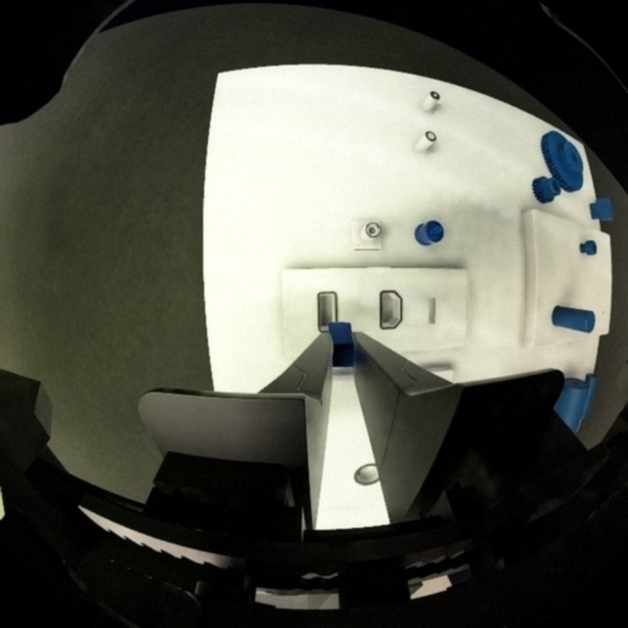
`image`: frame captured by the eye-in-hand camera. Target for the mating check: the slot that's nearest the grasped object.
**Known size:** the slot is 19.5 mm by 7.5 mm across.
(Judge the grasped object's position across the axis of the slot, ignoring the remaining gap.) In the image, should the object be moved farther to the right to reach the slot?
No
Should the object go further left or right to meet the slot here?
left
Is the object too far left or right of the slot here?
right
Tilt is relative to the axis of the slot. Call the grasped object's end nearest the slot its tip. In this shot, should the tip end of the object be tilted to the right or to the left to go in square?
It should be tilted to the left.
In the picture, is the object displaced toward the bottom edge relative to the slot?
Yes
